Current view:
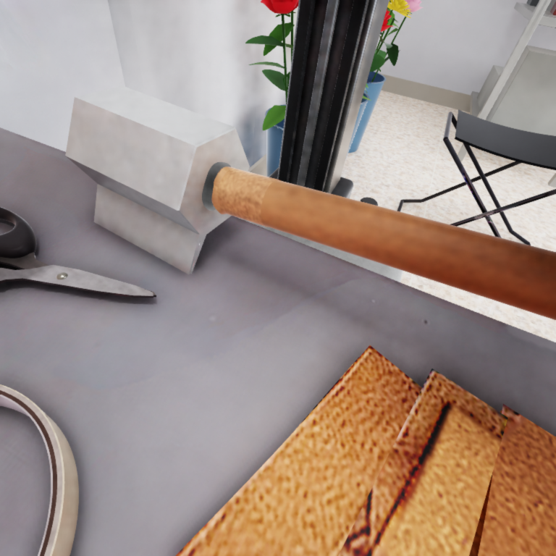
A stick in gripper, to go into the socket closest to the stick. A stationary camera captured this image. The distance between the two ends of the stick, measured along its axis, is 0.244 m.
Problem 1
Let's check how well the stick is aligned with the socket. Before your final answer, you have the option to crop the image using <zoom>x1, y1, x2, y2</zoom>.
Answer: <zoom>160, 100, 360, 300</zoom>
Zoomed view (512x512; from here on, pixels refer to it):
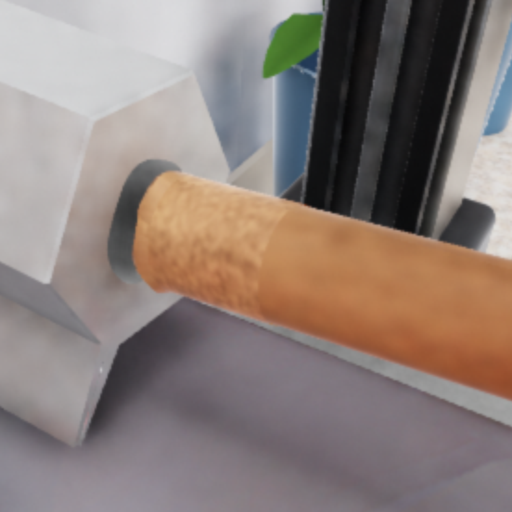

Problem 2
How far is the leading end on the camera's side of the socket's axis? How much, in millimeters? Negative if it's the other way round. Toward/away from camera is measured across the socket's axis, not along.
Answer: +0.2

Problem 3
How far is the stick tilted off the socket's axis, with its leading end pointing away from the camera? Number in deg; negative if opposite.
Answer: +4

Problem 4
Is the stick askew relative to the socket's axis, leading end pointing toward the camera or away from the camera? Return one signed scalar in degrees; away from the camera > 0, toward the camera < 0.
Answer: +4

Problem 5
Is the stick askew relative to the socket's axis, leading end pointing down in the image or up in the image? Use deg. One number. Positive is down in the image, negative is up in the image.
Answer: +6

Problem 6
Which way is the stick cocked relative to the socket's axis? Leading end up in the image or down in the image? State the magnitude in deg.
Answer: 6° down

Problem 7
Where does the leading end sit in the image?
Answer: (165, 229)

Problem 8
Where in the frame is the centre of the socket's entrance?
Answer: (149, 220)

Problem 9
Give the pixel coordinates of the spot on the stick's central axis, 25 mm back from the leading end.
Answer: (303, 269)

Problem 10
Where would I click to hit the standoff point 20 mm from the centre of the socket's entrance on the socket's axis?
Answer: (255, 266)

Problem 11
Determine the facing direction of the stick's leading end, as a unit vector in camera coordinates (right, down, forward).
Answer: [-0.87, -0.34, 0.37]

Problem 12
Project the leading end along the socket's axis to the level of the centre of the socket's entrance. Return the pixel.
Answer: (148, 221)
